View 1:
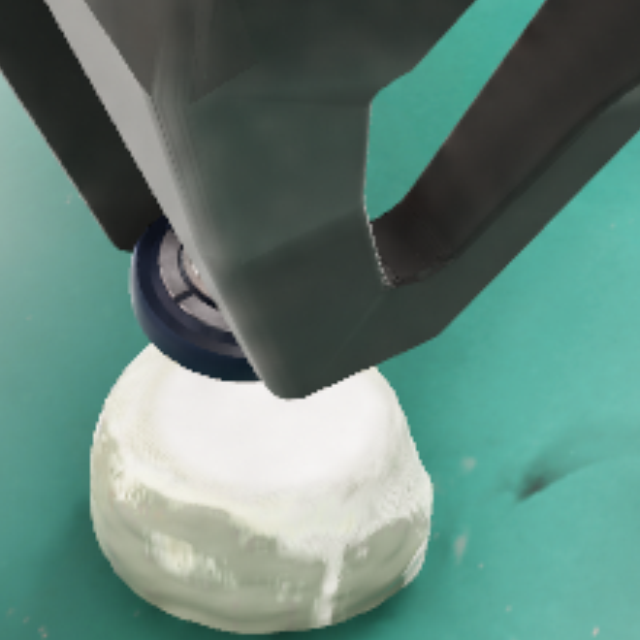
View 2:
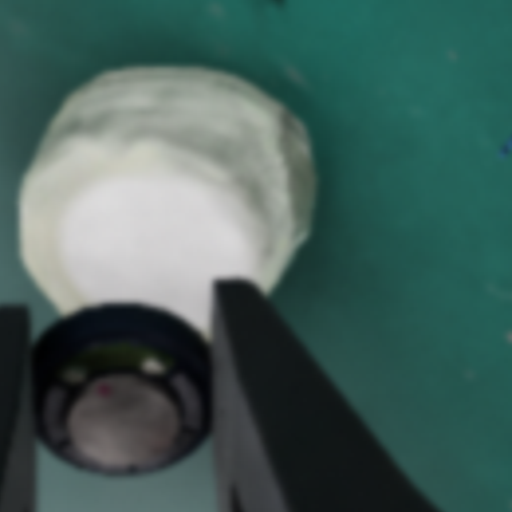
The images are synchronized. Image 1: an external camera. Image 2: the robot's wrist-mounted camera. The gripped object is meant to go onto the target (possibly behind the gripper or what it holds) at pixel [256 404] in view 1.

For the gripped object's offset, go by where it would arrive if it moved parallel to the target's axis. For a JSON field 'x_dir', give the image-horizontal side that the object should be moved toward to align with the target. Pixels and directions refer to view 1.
right
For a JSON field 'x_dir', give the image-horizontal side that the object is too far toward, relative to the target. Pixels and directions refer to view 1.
left
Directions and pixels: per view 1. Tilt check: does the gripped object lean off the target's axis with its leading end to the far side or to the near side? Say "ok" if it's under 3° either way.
Far side
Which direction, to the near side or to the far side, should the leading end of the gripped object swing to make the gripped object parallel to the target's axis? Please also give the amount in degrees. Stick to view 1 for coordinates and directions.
12° to the near side
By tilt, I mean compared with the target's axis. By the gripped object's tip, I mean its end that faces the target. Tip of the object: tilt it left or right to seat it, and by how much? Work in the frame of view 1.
Right by 7°
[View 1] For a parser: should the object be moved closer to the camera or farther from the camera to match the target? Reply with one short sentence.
It should be moved farther from the camera.
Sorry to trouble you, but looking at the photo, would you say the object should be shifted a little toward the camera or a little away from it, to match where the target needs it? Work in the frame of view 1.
away
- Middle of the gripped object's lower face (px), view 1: [239, 295]
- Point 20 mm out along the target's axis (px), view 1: [258, 204]
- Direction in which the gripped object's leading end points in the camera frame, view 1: [-0.27, 0.63, 0.73]
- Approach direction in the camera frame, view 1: [-0.13, 0.78, 0.62]
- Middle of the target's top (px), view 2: [144, 262]
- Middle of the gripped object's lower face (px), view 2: [121, 378]
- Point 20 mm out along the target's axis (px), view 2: [95, 430]
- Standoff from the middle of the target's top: 12.4 mm
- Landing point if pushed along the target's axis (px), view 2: [149, 279]
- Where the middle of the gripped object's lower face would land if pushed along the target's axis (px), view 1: [238, 415]
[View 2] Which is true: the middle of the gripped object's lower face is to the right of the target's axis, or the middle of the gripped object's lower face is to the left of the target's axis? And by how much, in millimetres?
0.8 mm right
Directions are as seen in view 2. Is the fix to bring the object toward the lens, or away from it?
Toward the lens, 1.6 mm.
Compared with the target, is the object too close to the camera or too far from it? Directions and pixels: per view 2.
Too far
